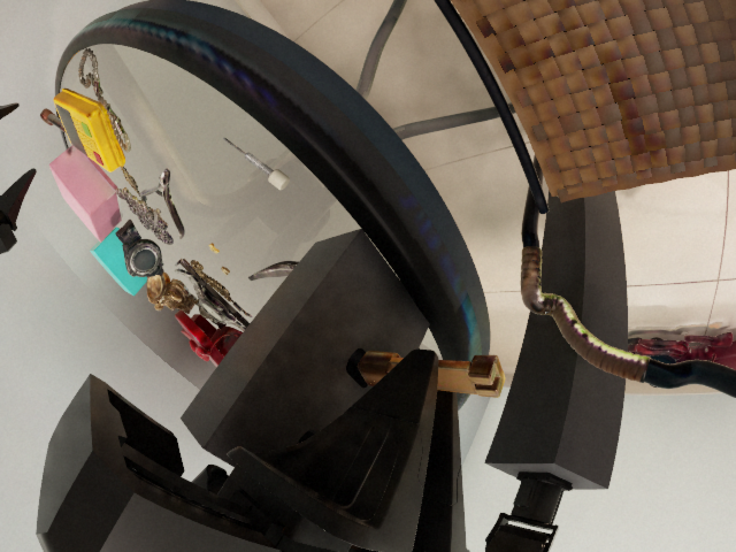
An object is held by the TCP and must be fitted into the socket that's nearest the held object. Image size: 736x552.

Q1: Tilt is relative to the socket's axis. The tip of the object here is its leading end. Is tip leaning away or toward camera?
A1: toward
